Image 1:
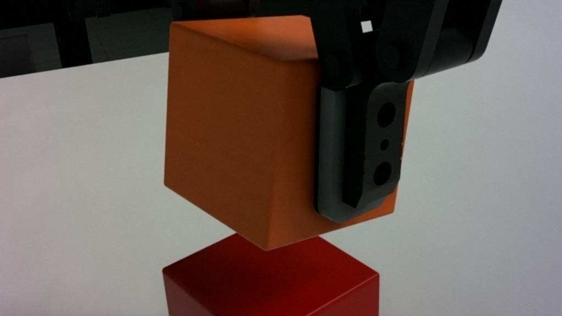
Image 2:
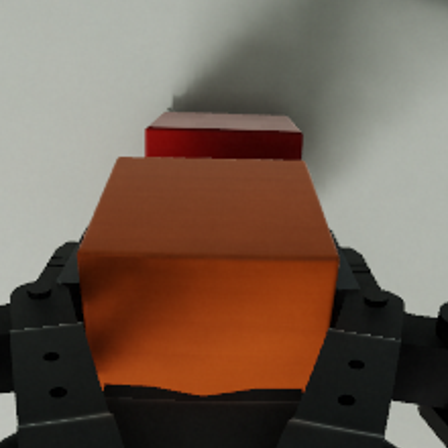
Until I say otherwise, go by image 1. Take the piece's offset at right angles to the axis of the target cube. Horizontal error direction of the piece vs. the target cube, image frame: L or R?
R

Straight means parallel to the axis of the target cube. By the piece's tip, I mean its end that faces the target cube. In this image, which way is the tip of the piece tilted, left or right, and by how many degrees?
Left, 8.2 degrees

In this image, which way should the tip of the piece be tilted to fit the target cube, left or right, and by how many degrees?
Right, 8.2 degrees

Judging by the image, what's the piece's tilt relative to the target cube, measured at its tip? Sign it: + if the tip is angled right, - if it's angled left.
-8.2°

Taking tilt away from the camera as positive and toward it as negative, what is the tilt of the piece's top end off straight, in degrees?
+8.1°

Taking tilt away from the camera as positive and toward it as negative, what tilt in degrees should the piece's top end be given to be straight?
-8.1°
